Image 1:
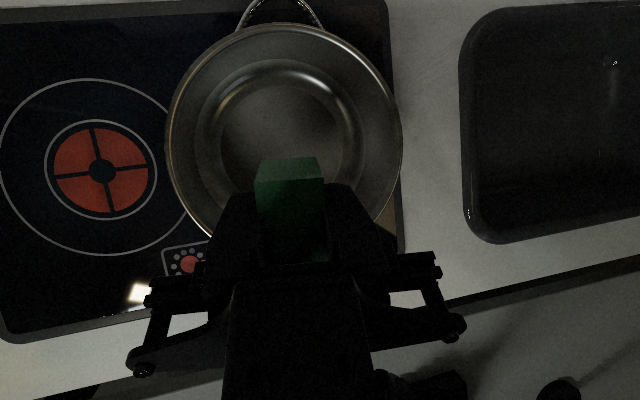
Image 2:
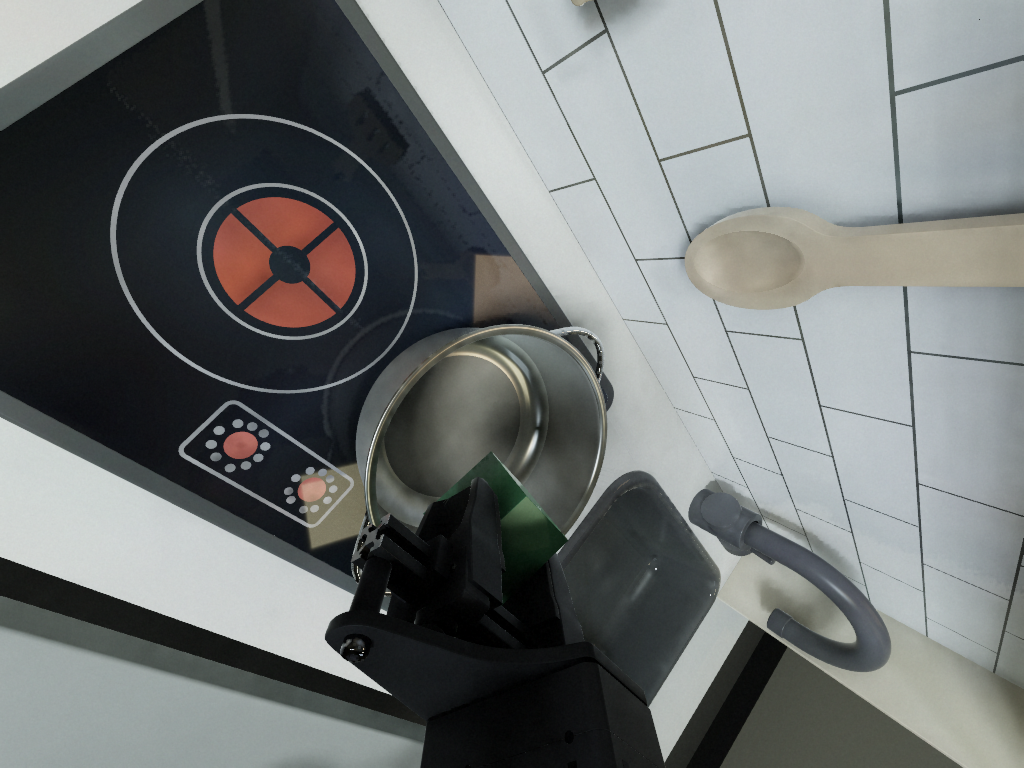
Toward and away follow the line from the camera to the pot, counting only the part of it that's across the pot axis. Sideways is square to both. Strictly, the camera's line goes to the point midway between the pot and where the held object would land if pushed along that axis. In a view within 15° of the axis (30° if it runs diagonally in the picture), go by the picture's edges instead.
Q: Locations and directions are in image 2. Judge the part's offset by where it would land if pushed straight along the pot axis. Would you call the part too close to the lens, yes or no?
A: Yes
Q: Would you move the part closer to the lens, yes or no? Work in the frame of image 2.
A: No
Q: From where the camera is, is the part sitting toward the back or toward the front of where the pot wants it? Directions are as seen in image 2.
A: front
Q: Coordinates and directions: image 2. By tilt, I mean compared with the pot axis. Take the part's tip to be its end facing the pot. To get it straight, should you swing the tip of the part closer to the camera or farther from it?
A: closer
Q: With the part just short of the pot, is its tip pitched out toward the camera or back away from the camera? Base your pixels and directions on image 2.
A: Back away from the camera
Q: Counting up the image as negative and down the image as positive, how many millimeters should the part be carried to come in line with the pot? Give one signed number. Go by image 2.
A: -20.4 mm
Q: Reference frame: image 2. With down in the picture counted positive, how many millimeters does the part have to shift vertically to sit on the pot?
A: -20.4 mm
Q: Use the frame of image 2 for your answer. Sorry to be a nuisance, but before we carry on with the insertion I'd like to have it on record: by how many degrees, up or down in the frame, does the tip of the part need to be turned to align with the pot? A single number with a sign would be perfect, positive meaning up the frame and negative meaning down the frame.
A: -8.3°
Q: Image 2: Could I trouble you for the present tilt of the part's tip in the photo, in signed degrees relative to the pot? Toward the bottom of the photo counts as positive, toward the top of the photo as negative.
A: -8.3°
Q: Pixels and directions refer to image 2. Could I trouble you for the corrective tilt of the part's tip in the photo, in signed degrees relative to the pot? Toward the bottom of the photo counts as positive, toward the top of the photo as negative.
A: +8.3°
